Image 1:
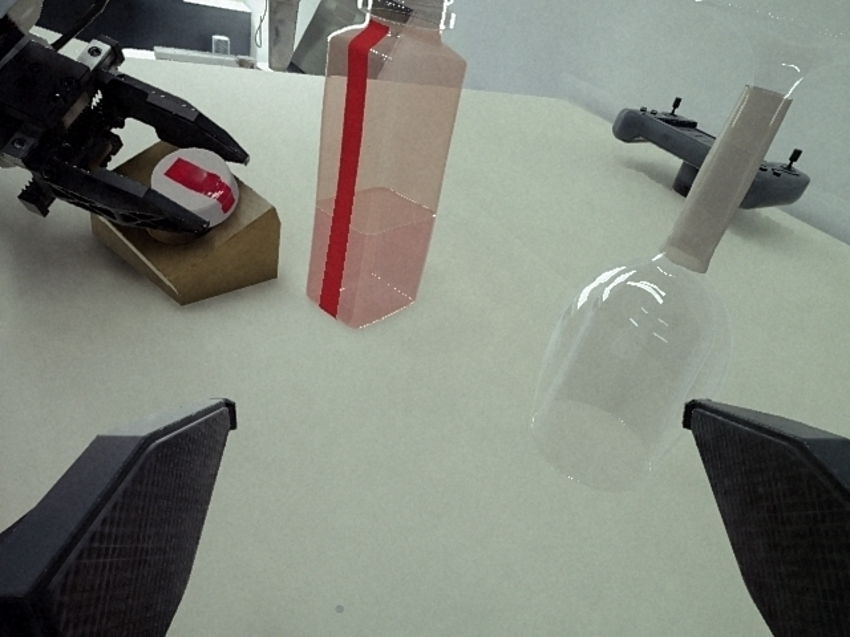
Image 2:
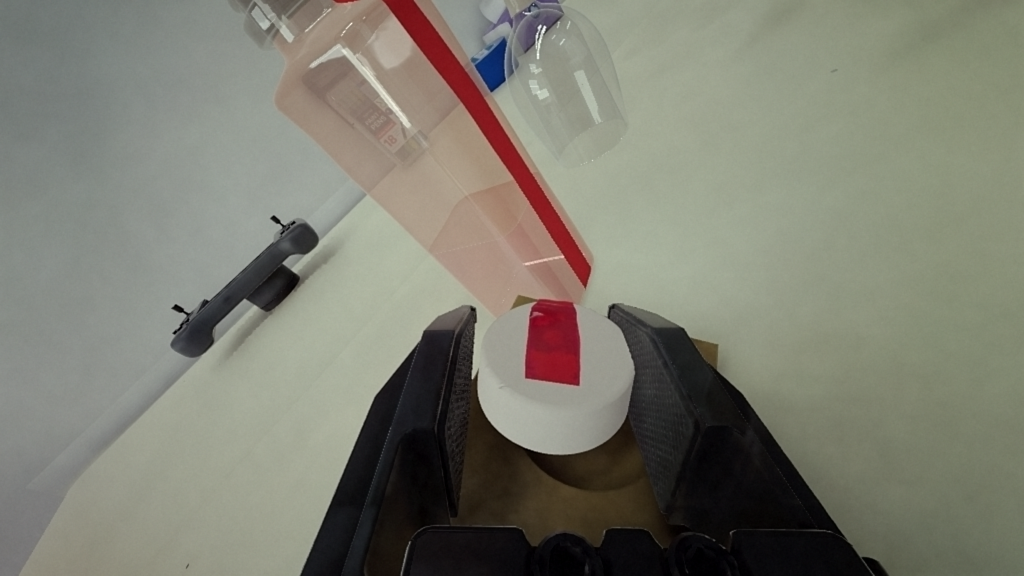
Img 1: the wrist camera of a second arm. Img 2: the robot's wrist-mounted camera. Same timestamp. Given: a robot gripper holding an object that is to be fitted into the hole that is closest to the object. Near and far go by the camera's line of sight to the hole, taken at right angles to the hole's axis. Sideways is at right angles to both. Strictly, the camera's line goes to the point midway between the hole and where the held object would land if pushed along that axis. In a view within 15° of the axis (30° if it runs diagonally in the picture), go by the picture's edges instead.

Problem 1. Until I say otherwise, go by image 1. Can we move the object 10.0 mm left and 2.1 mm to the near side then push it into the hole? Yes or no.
No. Swing the object's rear end 12.3° to the far side, pivoting on its leading end. Then make that move, and slide it straight in.
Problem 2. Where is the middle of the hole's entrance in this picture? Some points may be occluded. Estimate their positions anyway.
(184, 211)
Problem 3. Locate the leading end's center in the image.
(198, 195)
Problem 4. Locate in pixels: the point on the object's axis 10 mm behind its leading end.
(193, 184)
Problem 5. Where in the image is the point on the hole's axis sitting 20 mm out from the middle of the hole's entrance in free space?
(168, 184)
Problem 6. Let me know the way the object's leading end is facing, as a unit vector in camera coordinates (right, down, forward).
[-0.11, 0.36, 0.92]
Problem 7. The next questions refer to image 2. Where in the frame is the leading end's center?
(552, 384)
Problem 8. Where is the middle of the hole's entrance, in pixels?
(588, 405)
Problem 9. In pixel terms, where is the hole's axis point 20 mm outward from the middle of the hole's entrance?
(593, 366)
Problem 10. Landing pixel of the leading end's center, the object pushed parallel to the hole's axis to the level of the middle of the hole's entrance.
(552, 392)
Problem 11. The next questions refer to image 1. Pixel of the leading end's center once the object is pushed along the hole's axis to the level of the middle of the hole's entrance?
(201, 201)
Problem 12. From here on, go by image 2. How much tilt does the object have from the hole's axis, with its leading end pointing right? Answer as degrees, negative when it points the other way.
-4.2
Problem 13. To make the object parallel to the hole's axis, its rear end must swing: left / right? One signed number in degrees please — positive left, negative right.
+4.2
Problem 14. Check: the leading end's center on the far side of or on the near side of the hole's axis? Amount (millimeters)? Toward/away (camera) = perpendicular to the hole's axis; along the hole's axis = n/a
3.0 mm to the far side
